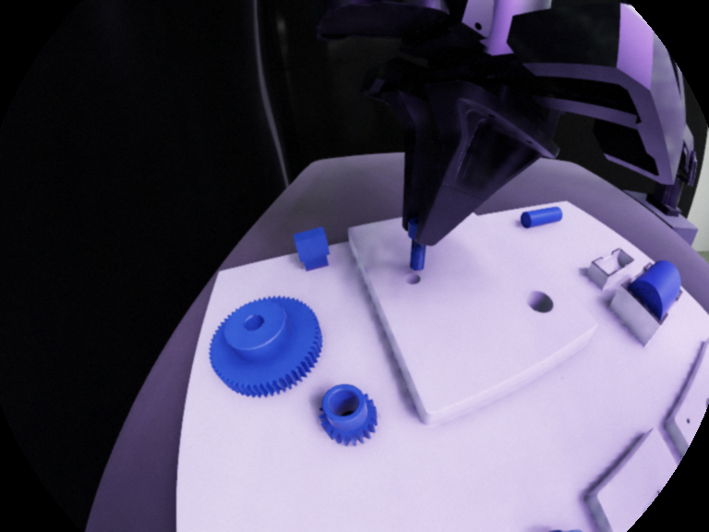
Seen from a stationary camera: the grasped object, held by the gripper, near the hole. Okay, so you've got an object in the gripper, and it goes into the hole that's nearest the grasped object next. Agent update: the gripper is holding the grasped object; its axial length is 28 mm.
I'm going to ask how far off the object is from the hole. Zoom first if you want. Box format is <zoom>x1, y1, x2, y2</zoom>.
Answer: <zoom>350, 230, 450, 330</zoom>
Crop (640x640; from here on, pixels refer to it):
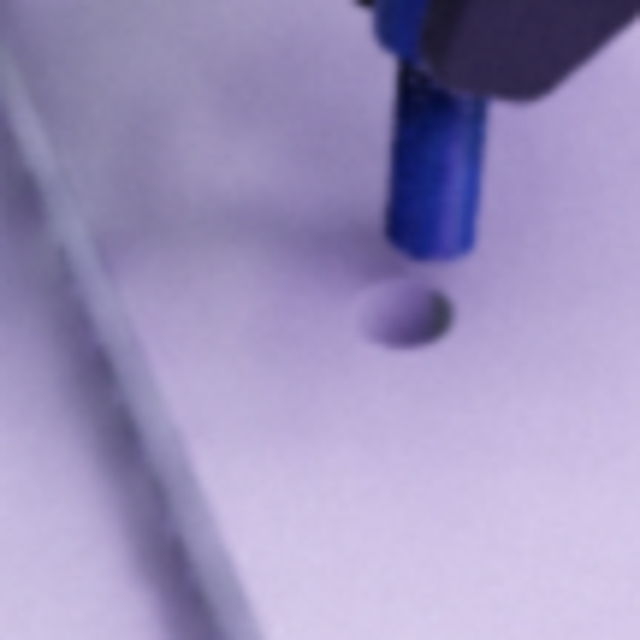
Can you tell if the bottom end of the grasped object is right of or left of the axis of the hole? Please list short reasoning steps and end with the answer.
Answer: Leading end at (429, 238), hole at (401, 312)
Gap along the axis ≈ 2.6 mm
Pushed straight in, it lands at (429, 262)
Its miss has a component of 25.9 px right
Scale that way ≈ 11.23 px/mm
Offset = 25.9 / 11.23 = 2.3 mm
Final answer: Right
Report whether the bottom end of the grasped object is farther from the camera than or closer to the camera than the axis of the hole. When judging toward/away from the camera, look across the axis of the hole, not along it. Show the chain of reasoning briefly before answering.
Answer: Leading end at (429, 238), hole at (401, 312)
Gap along the axis ≈ 2.6 mm
Pushed straight in, it lands at (429, 262)
Its miss has a component of 51.7 px farther from the camera
Scale that way ≈ 7.06 px/mm
Offset = 51.7 / 7.06 = 7.3 mm
Final answer: Farther
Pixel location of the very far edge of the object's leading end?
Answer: (430, 213)
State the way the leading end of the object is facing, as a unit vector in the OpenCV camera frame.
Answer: [0.07, 0.83, 0.56]
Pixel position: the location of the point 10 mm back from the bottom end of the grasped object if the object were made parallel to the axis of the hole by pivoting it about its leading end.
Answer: (432, 145)
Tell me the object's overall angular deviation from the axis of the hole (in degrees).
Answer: 3
